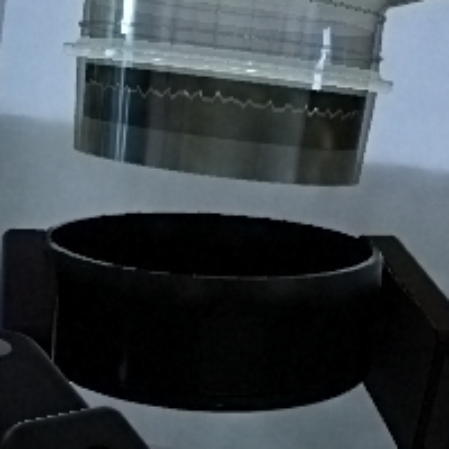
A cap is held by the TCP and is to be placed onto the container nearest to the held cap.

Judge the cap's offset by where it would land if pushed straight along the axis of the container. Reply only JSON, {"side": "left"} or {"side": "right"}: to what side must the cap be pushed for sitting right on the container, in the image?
{"side": "left"}
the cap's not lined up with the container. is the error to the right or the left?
to the right
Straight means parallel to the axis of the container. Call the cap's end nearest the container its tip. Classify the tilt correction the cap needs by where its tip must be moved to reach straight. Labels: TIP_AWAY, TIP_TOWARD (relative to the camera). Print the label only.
TIP_AWAY
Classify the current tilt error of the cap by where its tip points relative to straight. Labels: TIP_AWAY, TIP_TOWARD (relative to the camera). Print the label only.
TIP_TOWARD
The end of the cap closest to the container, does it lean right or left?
It leans left.
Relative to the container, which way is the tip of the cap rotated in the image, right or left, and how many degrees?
Left, 4 degrees
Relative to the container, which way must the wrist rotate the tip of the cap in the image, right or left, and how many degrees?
Right, 4 degrees
